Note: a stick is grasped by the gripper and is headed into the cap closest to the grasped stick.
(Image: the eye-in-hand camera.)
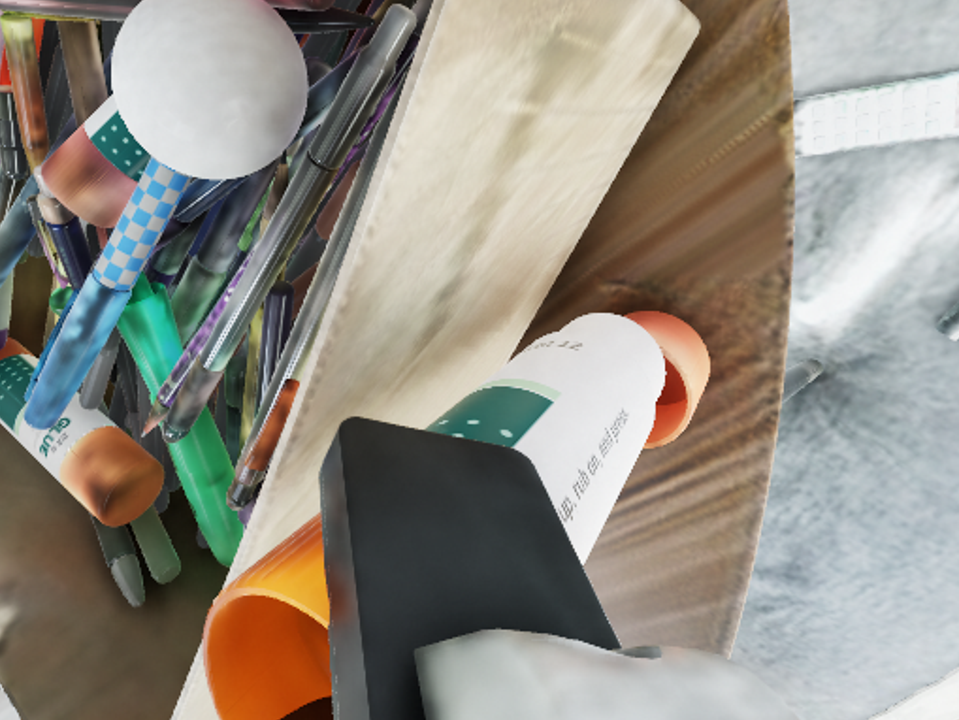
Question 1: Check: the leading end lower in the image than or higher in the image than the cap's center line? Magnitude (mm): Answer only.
higher, 7.5 mm
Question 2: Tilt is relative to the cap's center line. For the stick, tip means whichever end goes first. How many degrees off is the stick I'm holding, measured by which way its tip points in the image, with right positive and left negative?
-2°
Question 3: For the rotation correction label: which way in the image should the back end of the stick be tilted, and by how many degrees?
Left, 2°
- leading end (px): (605, 365)
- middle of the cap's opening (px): (627, 392)
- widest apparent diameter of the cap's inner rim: 119 px
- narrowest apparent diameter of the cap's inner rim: 96 px
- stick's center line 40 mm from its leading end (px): (541, 443)
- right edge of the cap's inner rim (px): (687, 406)
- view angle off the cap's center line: 25 deg
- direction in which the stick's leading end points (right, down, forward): [0.57, -0.20, 0.80]
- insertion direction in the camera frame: [0.59, -0.20, 0.78]
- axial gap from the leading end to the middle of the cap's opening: 6.1 mm
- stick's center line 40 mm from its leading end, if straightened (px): (535, 441)
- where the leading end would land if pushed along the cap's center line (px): (613, 357)
